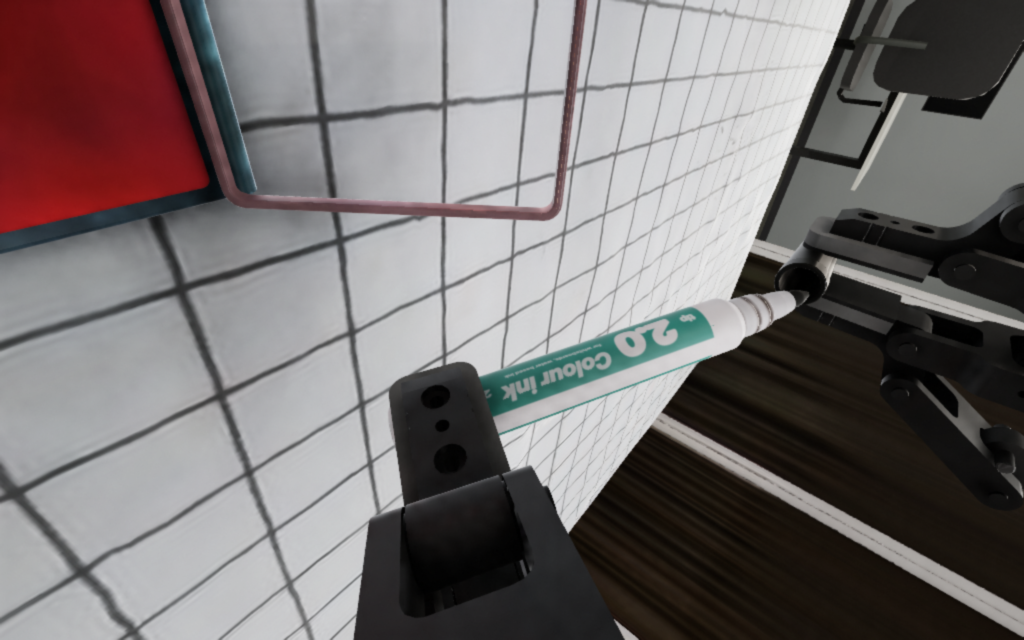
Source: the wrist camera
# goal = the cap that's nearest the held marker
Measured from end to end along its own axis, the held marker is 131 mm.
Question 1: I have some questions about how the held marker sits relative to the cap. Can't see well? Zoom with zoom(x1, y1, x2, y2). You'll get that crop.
zoom(740, 190, 920, 370)
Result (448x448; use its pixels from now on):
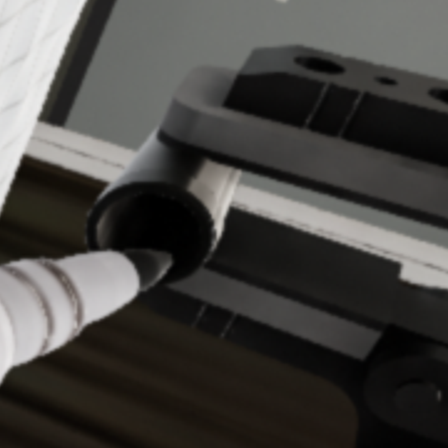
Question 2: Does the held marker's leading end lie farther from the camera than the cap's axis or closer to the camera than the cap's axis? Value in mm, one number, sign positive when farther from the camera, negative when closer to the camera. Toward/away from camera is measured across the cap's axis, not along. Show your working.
Leading end at (168, 258), cap at (147, 236)
Gap along the axis ≈ 19.4 mm
Pushed straight in, it lands at (198, 202)
Its miss has a component of 49.7 px closer to the camera
Scale that way ≈ 6.95 px/mm
Offset = 49.7 / 6.95 = 7.2 mm
Answer: -7.2
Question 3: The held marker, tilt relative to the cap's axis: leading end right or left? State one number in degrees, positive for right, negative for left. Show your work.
Leading end at (168, 258)
20 mm back along its center line: (36, 304)
If it were straight, that would be at (130, 327)
The difference has a component of 94.8 px left
At about 9.45 px/mm, that's 94.8 / 9.45 = 10.0 mm
Its rear end leans asin(10.0 / 20) = 30° that way, so its leading end points right
Answer: 30
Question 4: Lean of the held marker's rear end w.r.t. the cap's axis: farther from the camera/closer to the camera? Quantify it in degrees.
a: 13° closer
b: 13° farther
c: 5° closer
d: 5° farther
b
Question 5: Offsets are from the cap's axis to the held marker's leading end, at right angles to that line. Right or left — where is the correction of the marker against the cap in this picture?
Left
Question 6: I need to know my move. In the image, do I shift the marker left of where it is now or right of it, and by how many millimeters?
Left of it, 3.4 mm
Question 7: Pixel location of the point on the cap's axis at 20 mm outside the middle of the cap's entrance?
(112, 294)
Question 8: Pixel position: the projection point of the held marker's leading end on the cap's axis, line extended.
(114, 292)
